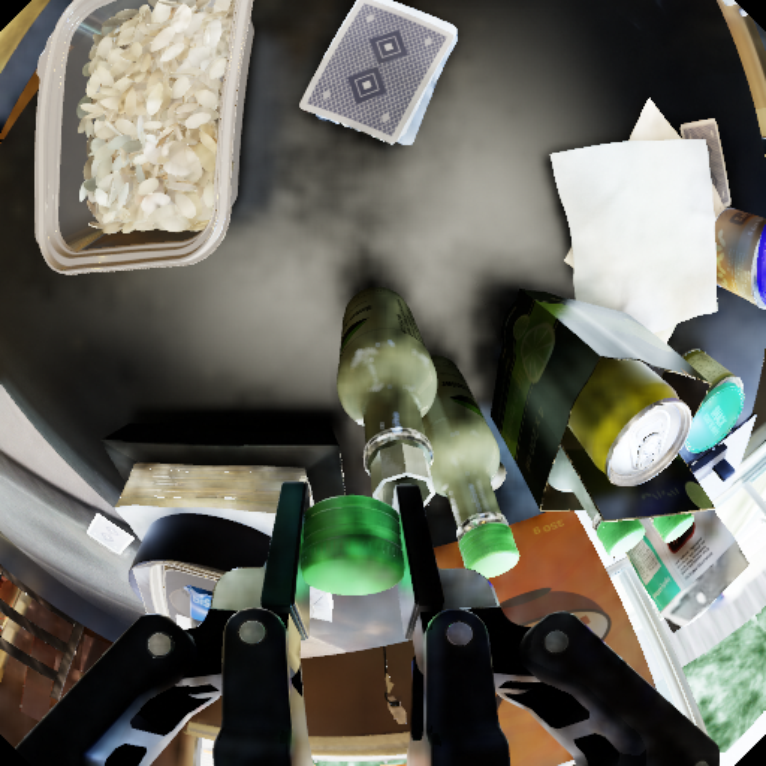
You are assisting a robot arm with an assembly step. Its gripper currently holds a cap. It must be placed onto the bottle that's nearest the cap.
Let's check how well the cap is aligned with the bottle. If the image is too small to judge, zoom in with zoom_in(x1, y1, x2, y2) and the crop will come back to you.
zoom_in(180, 350, 460, 630)
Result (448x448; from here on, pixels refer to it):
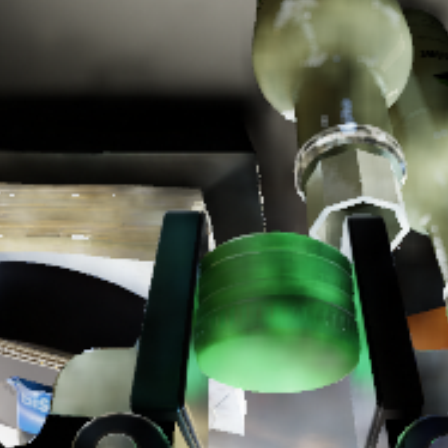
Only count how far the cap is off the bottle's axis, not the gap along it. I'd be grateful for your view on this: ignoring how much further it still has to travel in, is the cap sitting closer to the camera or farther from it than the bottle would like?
closer
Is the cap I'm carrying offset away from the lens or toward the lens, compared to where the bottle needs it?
It's offset toward the lens.
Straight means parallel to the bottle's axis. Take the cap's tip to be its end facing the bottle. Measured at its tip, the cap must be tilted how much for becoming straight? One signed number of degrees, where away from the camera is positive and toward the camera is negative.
+5°
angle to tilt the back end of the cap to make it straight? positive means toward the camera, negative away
+5°
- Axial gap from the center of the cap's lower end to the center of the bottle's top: 19.0 mm
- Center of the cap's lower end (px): (275, 271)
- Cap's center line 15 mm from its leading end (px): (276, 354)
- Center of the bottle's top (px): (359, 231)
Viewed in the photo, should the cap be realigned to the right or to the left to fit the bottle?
Right
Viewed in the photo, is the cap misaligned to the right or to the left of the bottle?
Left
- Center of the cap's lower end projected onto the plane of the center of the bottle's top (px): (274, 191)
